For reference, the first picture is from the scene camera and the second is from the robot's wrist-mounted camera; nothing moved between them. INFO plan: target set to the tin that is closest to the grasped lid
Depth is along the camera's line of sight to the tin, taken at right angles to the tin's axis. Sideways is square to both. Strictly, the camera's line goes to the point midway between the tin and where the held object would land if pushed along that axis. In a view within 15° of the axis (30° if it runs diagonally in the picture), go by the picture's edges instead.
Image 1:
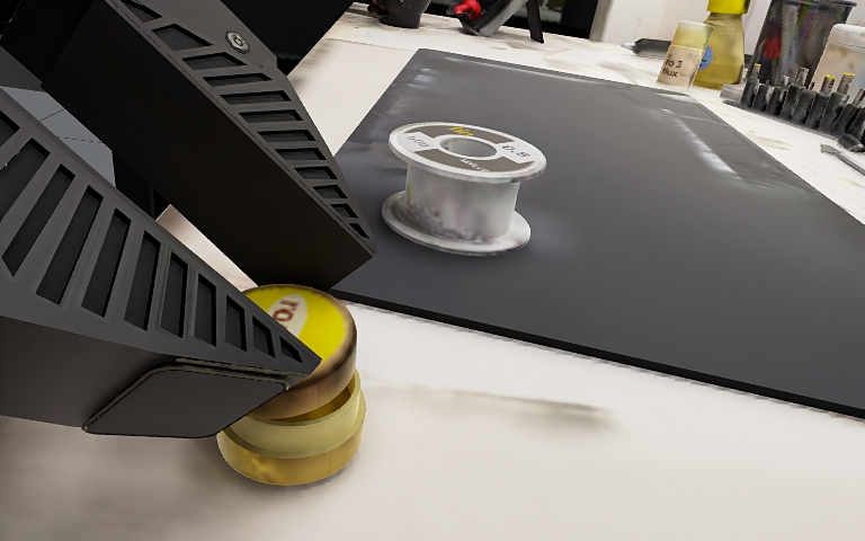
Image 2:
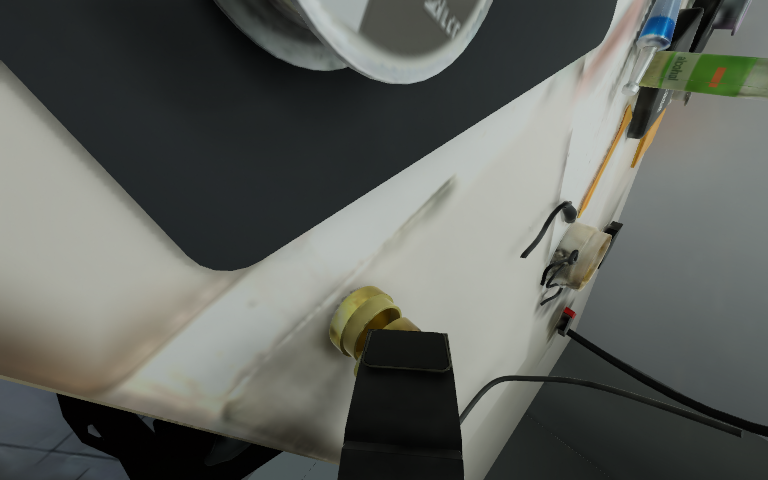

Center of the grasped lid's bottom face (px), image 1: (279, 359)
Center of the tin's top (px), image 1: (294, 379)
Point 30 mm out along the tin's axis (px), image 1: (301, 247)
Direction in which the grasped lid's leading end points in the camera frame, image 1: [-0.09, 0.81, 0.58]
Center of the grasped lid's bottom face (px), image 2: (383, 348)
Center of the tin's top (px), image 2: (379, 334)
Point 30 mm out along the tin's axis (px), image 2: (438, 383)
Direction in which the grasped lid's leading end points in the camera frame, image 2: [-0.69, -0.51, 0.52]
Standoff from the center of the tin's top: 5 mm
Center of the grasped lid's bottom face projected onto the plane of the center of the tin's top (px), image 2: (374, 340)
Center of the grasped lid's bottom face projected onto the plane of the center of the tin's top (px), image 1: (279, 379)

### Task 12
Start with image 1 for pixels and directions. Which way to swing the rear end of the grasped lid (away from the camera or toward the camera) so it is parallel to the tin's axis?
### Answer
Away

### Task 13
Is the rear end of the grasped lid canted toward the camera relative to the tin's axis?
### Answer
Yes

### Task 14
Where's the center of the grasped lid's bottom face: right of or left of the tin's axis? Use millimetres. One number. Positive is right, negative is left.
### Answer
-3

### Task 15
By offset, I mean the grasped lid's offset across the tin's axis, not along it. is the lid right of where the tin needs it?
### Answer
no

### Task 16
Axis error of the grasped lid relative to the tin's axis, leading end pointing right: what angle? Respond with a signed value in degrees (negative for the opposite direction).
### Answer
4.3

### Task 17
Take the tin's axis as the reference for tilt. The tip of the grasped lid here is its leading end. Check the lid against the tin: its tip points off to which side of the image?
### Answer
Right
